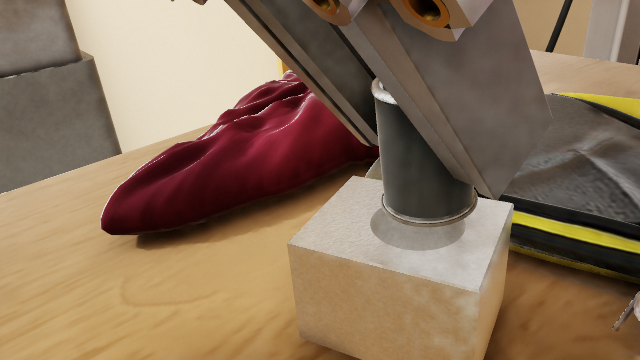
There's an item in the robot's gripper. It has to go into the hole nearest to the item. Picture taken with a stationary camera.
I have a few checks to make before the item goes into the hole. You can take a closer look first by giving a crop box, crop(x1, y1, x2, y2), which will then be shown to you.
crop(310, 100, 520, 310)
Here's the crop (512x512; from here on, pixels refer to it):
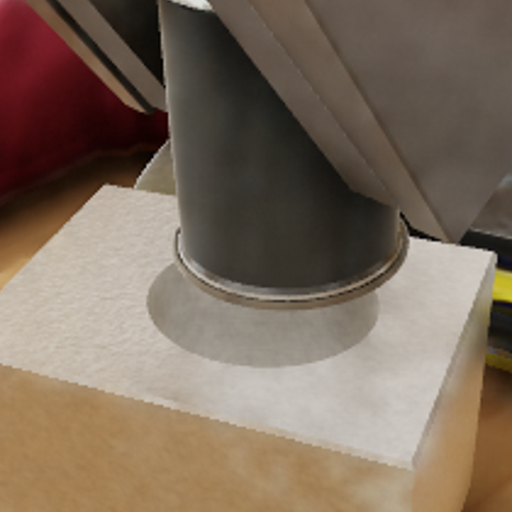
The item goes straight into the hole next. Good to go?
Not yet. Swing the item's top 3 degrees right and 3 degrees to the far side, pivoting on its leading end. Move the item 2.9 mm left and 2.6 mm to the far side. Then push it straight in.
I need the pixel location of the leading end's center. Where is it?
[288, 242]
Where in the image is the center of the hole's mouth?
[261, 299]
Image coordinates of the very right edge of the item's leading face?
[409, 239]
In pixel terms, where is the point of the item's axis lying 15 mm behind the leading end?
[282, 120]
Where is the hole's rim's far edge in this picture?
[263, 241]
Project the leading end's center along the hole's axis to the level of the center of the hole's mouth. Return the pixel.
[286, 313]
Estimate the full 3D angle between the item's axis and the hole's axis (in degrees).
4 degrees
